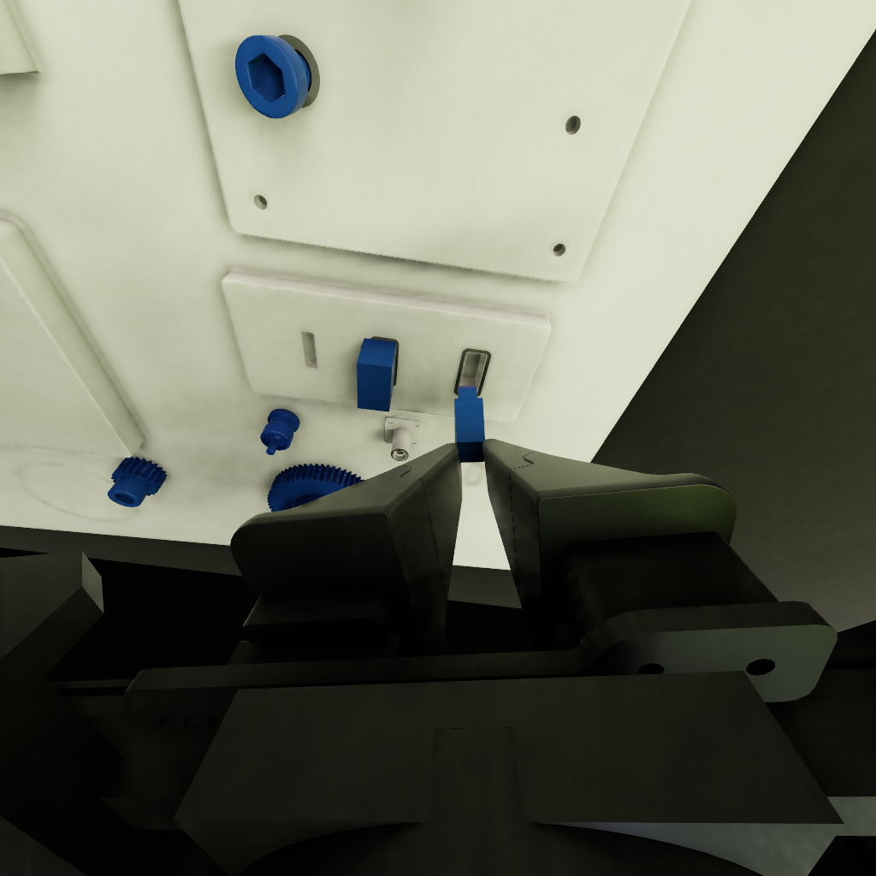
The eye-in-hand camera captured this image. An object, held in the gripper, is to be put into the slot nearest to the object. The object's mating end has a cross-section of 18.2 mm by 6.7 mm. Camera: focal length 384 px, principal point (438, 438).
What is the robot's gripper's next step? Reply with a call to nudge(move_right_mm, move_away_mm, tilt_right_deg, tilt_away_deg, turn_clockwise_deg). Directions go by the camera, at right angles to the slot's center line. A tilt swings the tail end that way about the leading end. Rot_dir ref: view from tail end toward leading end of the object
nudge(2.7, -4.0, -2, 4, 10)
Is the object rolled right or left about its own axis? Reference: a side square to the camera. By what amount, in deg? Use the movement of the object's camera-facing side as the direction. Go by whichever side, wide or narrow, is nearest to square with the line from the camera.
Right, 4.9°
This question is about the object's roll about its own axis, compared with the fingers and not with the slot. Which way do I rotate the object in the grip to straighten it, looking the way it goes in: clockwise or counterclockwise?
counterclockwise
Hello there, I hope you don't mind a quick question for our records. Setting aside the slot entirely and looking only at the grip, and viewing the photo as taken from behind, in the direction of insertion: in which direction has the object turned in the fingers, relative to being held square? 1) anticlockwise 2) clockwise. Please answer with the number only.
2
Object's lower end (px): (466, 405)
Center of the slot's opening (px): (471, 374)
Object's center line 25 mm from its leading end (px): (470, 450)
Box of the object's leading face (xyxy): [457, 385, 476, 423]
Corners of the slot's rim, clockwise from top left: (467, 352), (486, 355), (476, 394), (458, 391)
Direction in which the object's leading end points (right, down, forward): [0.00, -0.67, 0.74]
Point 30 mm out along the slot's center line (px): (474, 426)
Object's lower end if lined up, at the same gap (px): (473, 397)
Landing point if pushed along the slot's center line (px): (465, 382)
